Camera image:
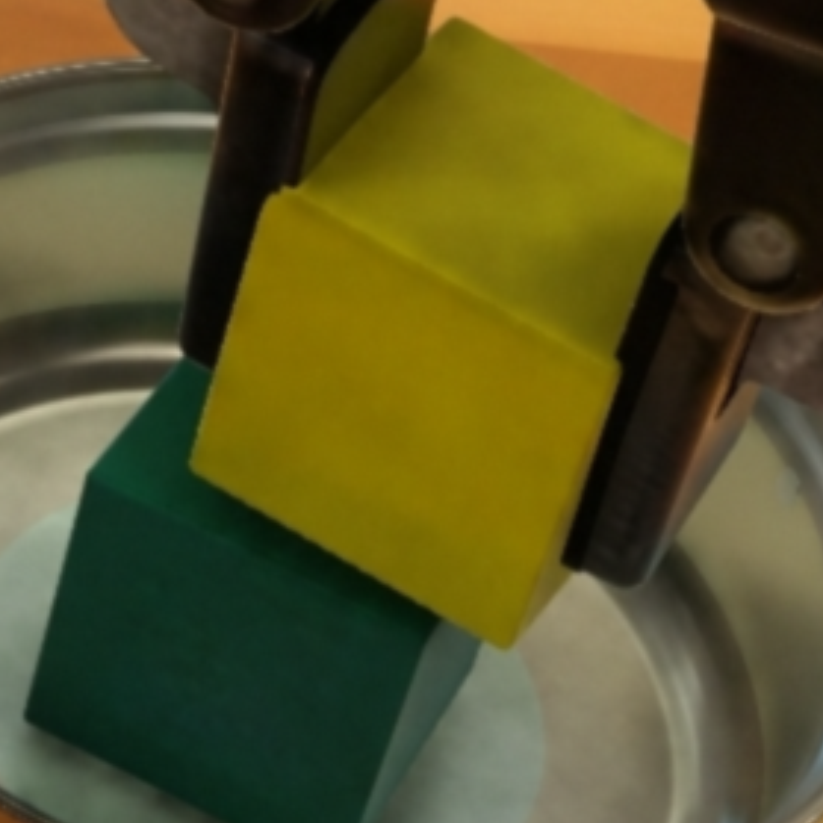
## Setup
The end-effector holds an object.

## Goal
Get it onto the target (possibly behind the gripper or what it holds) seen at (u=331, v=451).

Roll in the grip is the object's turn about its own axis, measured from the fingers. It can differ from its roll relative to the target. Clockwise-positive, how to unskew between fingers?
-2.8°
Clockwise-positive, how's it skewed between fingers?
+2.8°
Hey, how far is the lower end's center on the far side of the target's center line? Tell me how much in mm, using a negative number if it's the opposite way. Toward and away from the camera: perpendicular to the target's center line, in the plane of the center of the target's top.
-2.1
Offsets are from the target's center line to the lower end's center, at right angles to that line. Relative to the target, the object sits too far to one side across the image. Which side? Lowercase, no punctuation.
right
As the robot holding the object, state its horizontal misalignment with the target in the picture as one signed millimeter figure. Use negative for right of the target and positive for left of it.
-7.9 mm
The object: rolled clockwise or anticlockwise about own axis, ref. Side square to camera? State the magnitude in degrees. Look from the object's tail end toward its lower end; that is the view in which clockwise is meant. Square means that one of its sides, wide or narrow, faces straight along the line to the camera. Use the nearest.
15.7° clockwise
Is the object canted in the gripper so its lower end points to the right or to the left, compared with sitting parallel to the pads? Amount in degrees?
0.7° right
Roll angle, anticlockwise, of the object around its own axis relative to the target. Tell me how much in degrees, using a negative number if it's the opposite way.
-5.5
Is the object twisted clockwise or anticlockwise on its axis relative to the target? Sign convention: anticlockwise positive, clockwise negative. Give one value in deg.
-5.5
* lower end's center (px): (431, 467)
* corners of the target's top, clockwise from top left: (243, 274), (564, 431), (427, 643), (82, 472)
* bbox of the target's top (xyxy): [82, 274, 564, 643]
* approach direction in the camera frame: [-0.28, 0.69, 0.66]
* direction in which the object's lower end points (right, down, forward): [-0.28, 0.70, 0.66]
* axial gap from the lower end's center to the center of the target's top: 3.6 mm
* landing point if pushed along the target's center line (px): (420, 499)
